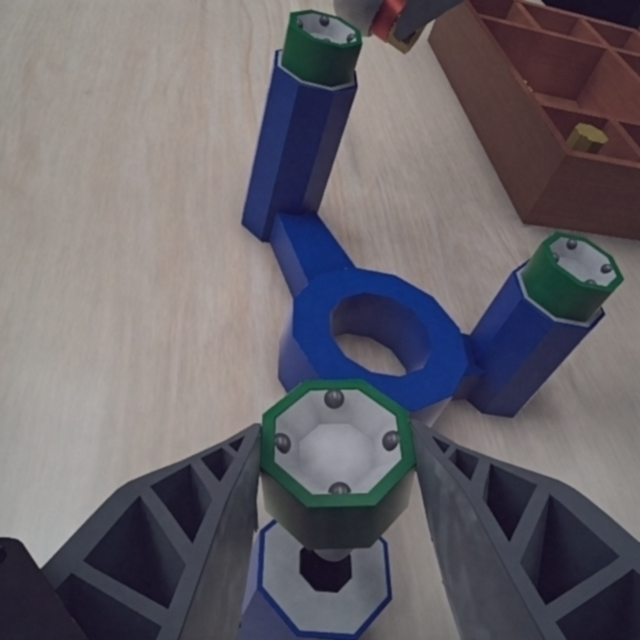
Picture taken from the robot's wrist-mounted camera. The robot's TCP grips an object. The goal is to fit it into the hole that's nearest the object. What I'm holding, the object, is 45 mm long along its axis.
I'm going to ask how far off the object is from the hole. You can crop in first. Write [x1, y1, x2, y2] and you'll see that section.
[260, 450, 430, 620]
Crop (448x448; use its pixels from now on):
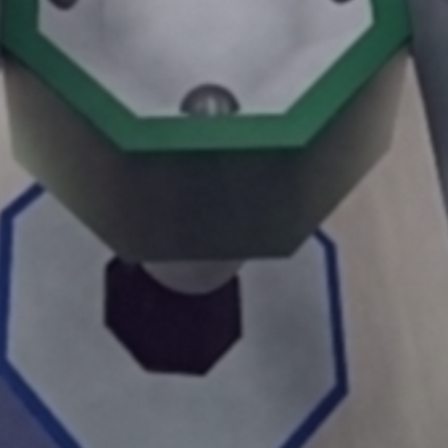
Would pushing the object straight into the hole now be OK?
Not yet. Swing the object's back end 15° right and 3° down in the image, pivoting on its lower end. Shift the object 1.5 mm right and 0.6 mm down in the image. Then guide it straight in.
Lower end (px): (191, 244)
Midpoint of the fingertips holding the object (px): (200, 21)
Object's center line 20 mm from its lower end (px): (196, 136)
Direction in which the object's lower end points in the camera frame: [0.00, 0.72, 0.69]
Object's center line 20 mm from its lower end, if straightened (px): (254, 151)
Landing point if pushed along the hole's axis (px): (158, 293)
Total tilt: 15°
